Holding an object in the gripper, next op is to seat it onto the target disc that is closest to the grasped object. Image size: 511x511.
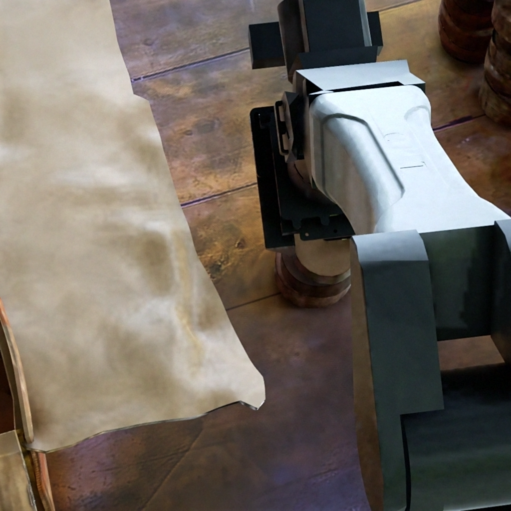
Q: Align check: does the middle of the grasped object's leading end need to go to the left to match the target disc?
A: Yes
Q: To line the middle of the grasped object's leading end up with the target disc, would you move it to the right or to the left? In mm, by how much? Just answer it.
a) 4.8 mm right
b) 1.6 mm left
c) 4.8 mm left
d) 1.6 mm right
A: c
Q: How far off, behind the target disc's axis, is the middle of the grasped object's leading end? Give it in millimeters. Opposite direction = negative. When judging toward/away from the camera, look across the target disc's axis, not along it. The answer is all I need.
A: -5.0
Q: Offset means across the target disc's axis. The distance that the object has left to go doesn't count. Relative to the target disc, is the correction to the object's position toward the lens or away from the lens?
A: Away from the lens
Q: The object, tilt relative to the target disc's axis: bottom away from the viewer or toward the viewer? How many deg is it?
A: Away, 10 deg
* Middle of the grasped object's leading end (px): x=325, y=250
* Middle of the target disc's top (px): x=319, y=249
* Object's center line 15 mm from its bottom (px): x=326, y=243
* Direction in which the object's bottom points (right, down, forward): [0.00, 0.37, 0.93]
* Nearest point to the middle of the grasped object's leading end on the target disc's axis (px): x=319, y=244
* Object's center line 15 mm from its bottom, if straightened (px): x=326, y=240
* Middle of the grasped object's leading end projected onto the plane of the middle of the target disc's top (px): x=324, y=255
